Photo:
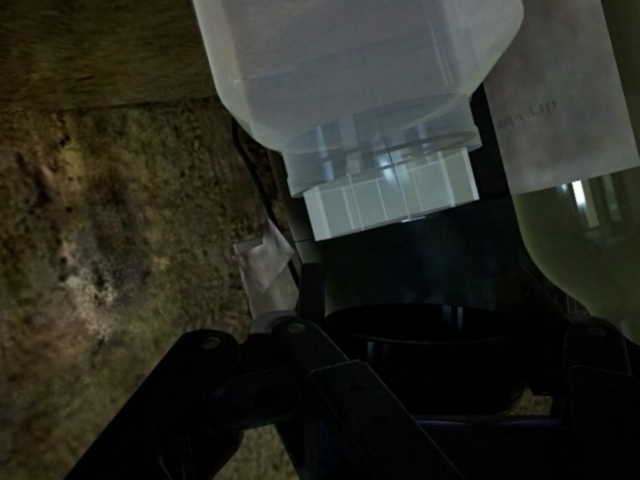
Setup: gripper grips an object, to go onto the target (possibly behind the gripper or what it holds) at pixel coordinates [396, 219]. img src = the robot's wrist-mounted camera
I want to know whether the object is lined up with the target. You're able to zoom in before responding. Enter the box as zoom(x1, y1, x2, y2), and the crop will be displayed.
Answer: zoom(280, 120, 640, 480)
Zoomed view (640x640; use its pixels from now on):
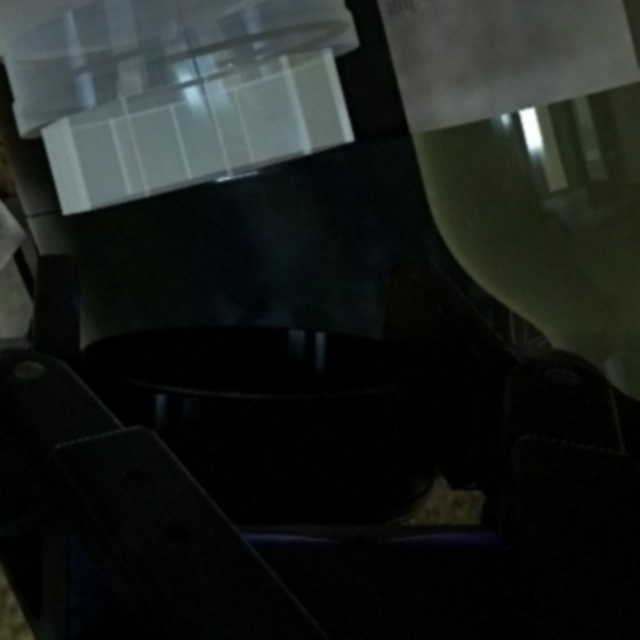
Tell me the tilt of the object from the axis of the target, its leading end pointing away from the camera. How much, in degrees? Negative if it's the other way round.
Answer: 0
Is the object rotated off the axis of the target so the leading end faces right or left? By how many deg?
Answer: right, 14°
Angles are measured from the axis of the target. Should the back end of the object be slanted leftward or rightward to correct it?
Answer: It should be slanted rightward.
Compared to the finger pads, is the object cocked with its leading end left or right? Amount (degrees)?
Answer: 0°
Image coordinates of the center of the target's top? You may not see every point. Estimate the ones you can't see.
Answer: x=207, y=177
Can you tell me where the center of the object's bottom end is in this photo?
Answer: x=249, y=355
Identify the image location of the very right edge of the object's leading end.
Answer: x=431, y=358
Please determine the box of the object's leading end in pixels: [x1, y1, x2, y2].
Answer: [75, 324, 435, 399]
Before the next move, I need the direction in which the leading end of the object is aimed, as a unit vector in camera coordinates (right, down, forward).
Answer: [-0.01, -1.00, -0.06]
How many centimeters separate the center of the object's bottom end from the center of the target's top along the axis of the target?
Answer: 2.9 cm
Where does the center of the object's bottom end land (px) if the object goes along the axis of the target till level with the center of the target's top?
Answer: x=204, y=179
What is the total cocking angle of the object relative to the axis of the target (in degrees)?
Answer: 14°
